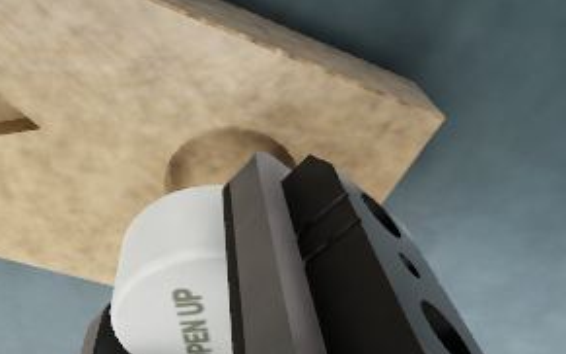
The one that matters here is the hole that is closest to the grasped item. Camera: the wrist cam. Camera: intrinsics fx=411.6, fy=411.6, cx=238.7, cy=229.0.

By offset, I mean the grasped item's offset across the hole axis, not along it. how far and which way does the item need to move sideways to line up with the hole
2.7 mm right
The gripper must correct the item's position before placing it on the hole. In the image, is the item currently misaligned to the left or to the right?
To the left
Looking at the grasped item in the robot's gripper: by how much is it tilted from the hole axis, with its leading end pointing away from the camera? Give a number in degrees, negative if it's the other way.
-1
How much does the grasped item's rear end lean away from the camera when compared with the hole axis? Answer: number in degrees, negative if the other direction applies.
1
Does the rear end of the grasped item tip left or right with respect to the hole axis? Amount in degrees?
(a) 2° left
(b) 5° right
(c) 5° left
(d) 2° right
b
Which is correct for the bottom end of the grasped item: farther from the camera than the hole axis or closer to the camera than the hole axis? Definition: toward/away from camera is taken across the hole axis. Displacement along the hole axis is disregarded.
Closer
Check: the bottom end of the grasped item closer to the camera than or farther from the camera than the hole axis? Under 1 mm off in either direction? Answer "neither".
Closer
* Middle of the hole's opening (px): (232, 190)
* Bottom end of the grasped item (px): (214, 259)
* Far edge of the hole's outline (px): (228, 241)
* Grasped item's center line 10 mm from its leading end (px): (216, 305)
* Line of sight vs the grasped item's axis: 45°
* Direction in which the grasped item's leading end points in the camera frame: [-0.07, -0.65, 0.76]
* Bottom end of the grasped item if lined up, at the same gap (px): (227, 289)
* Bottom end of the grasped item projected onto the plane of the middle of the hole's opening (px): (222, 163)
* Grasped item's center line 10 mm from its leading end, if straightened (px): (210, 304)
